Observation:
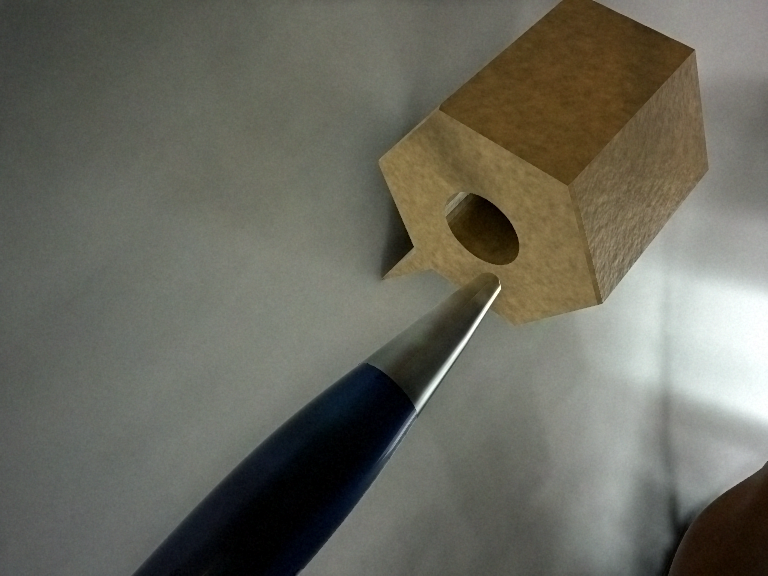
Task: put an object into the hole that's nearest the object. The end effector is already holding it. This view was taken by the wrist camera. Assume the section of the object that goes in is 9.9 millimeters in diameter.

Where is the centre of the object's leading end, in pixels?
(493, 279)
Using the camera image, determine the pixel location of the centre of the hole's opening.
(480, 229)
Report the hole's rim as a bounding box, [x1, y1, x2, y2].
[444, 192, 519, 265]
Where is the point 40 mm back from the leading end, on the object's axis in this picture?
(234, 546)
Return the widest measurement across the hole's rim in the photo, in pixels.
90 px
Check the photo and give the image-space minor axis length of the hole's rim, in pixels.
52 px
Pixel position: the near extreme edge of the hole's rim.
(498, 208)
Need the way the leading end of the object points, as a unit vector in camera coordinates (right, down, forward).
[0.67, -0.62, 0.41]
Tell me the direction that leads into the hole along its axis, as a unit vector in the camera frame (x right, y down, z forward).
[0.64, -0.63, 0.43]
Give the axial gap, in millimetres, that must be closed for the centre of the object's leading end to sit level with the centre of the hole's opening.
5.8 mm
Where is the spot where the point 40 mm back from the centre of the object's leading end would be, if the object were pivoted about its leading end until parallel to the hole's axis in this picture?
(241, 553)
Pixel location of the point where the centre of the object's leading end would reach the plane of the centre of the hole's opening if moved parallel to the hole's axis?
(521, 249)
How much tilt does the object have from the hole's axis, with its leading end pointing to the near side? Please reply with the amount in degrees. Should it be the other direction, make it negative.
1
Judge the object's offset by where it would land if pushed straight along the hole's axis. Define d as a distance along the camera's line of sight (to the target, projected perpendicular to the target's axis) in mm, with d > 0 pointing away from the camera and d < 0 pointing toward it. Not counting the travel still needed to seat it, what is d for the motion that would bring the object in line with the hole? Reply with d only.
2.7
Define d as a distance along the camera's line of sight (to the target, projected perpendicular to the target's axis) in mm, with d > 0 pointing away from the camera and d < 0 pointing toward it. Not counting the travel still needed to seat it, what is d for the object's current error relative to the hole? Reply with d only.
-2.7
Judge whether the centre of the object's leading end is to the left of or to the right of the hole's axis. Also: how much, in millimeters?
Right, 5.2 mm
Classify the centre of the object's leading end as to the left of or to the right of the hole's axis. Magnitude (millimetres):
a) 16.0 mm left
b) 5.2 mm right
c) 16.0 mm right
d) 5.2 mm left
b
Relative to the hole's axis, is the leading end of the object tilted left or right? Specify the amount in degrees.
Right, 1°
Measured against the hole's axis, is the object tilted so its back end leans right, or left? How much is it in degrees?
Left, 1°
